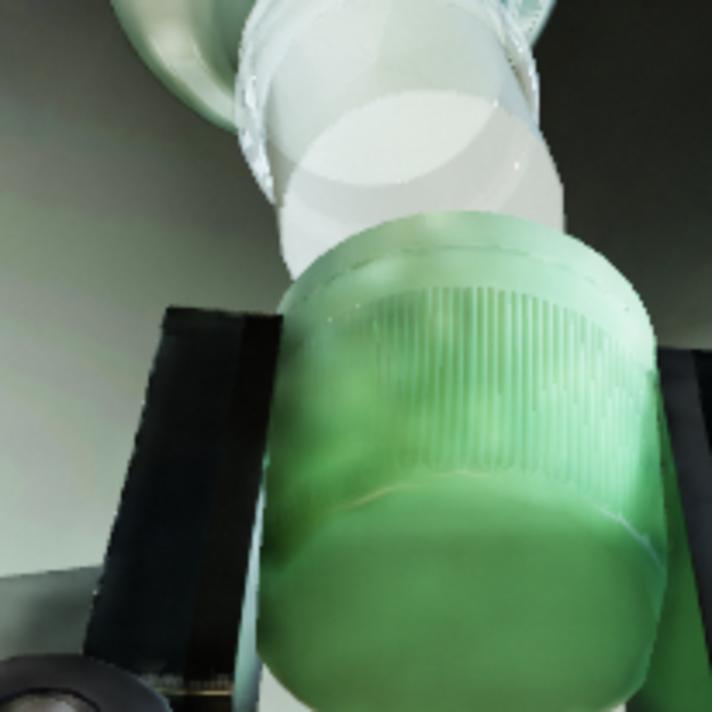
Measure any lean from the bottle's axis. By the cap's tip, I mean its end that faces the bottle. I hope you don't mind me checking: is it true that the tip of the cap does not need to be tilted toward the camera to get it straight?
Yes
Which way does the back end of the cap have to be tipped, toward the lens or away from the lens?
Toward the lens
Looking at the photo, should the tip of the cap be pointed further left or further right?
It should be pointed further left.
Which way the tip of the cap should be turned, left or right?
It should be turned to the left.
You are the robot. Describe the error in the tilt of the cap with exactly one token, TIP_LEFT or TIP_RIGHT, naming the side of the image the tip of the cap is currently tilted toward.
TIP_RIGHT
